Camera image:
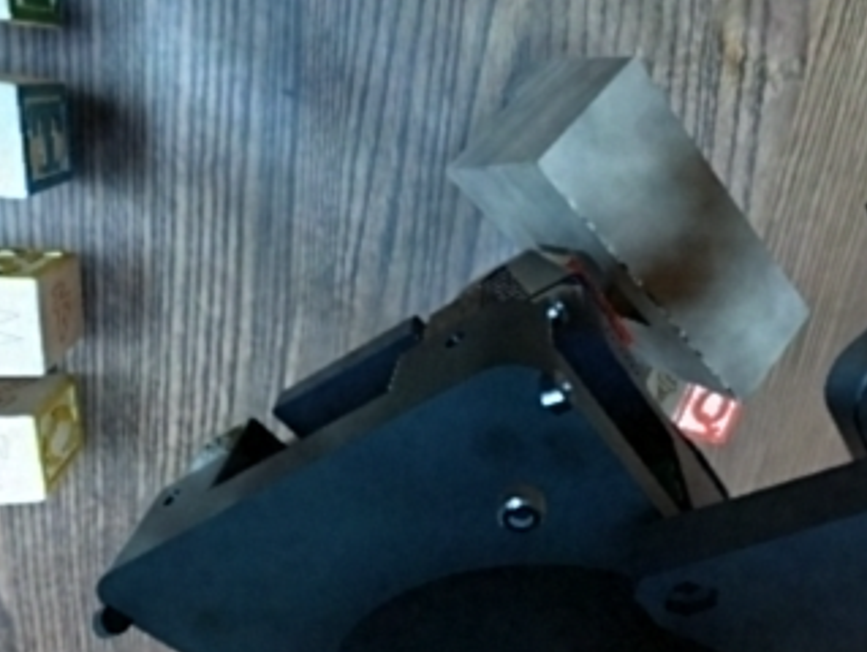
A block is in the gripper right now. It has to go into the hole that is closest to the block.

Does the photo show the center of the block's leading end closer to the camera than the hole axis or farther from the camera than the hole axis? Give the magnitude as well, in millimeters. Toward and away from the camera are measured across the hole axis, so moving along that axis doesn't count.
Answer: Unclear from this view: somewhere between 7 mm closer and 6 mm farther. A closer look or another angle would help.

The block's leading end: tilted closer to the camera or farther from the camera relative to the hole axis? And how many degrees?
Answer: 1° farther

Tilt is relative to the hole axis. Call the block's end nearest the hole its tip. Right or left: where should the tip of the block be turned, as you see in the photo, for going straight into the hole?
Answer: left

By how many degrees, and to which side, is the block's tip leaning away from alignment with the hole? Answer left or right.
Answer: 7 degrees, right

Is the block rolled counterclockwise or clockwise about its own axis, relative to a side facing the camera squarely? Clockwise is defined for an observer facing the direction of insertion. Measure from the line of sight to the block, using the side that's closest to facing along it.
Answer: Clockwise

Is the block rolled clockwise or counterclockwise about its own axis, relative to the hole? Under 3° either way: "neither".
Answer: Counterclockwise

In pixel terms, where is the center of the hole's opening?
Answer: (591, 283)

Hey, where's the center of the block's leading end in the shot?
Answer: (582, 292)

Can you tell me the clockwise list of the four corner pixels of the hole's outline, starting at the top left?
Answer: (533, 242), (586, 251), (653, 327), (594, 308)

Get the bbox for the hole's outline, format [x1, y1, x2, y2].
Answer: [533, 242, 653, 327]

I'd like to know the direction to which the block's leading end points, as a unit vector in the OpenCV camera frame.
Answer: [0.73, -0.65, 0.23]

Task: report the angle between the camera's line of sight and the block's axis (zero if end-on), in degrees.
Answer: 75

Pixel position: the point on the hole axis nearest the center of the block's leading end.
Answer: (580, 295)

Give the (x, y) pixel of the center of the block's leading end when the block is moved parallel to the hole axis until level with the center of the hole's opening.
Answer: (593, 280)
